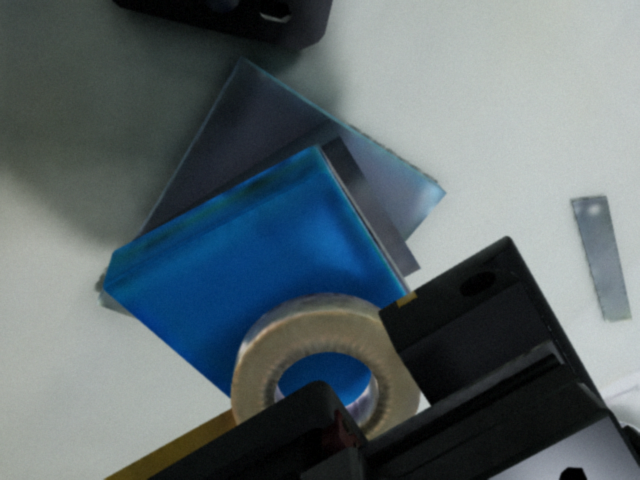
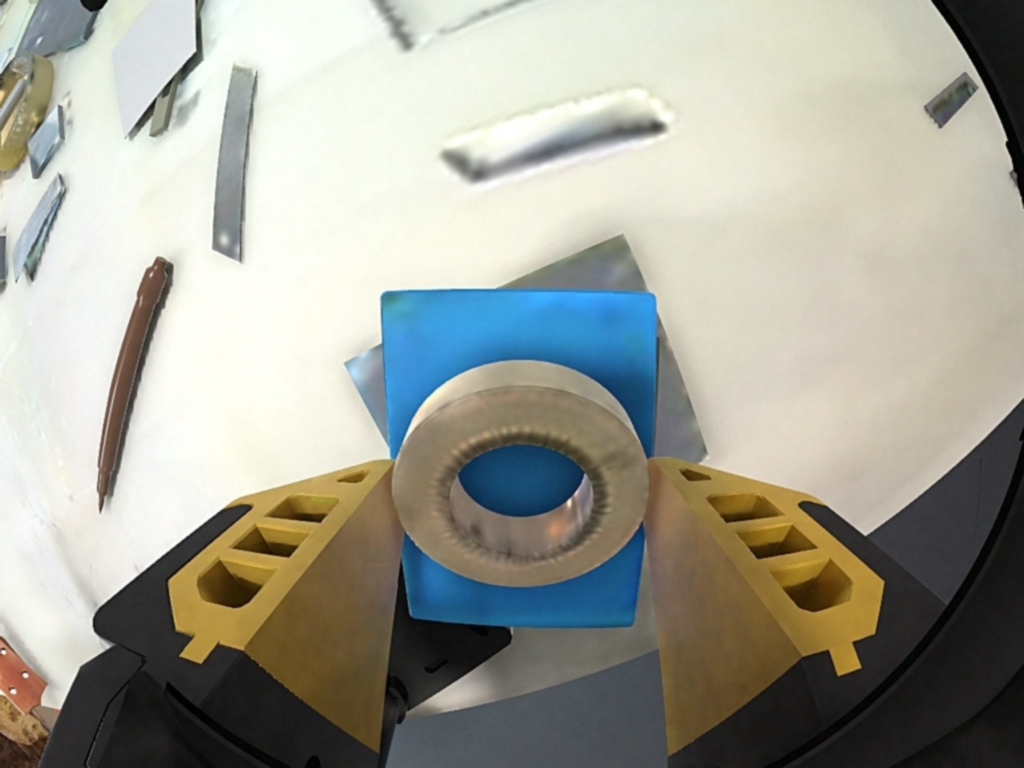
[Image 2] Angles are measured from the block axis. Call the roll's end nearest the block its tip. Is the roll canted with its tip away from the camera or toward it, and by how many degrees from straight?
Tip toward the camera, 14°

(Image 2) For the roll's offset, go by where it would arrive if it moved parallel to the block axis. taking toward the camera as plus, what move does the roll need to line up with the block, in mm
-9.1 mm
